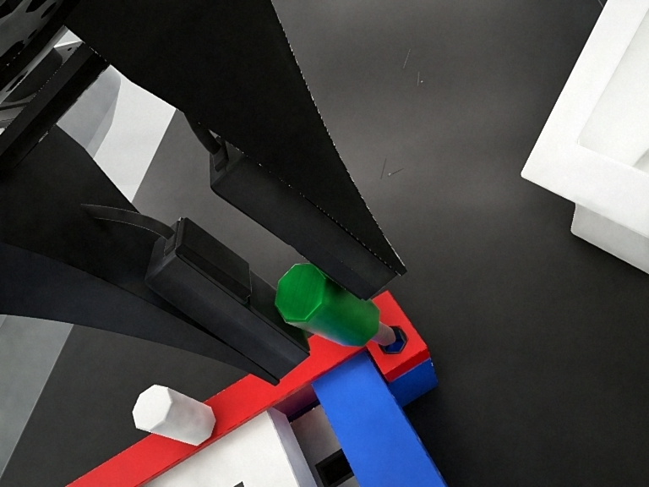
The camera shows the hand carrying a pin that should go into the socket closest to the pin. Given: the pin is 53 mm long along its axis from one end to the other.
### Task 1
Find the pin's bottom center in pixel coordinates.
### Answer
(391, 339)

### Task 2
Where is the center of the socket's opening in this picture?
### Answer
(391, 339)

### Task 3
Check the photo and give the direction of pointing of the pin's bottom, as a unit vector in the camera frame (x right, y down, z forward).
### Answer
[0.51, 0.37, 0.77]

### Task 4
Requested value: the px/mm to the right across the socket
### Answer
3.1

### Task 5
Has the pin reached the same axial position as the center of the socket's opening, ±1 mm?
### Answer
yes

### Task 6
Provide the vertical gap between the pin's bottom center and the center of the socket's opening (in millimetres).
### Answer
0.3 mm

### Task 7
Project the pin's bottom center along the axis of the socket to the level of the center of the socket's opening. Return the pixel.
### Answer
(391, 339)

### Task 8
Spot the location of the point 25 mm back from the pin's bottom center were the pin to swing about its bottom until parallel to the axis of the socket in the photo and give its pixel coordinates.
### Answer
(376, 307)

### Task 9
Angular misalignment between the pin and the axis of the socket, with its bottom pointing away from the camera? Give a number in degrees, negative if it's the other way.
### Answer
1

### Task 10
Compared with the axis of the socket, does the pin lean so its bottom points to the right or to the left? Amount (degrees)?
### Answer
right, 16 degrees

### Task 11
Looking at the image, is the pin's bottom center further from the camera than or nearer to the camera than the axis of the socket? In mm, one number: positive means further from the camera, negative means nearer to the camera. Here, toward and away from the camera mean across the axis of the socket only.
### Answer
0.2

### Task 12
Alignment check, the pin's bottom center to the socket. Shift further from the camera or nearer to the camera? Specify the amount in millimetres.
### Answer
nearer, 0.2 mm

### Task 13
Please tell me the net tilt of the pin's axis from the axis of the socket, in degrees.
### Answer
16 degrees
